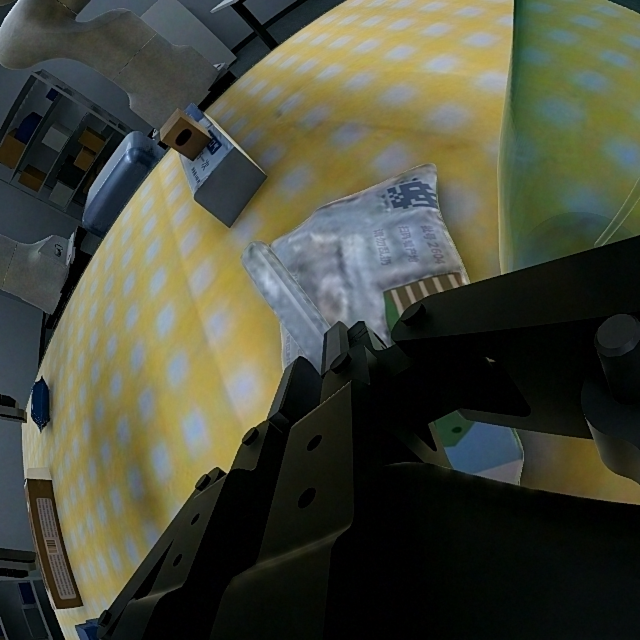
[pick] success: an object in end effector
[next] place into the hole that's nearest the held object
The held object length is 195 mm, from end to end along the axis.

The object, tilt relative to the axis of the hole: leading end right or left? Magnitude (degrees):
7.0 degrees left
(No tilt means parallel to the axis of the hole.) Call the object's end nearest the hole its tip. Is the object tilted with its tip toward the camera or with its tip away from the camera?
It's tilted 12.3° with its tip toward the camera.
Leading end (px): (248, 245)
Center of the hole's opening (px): (183, 137)
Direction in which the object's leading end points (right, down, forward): [-0.55, -0.77, 0.31]
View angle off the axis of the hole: 18.3 degrees
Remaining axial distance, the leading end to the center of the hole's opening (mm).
Hard to tell from this far: probably 147 to 177 mm. A closer look would settle it.
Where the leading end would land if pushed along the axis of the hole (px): (195, 132)
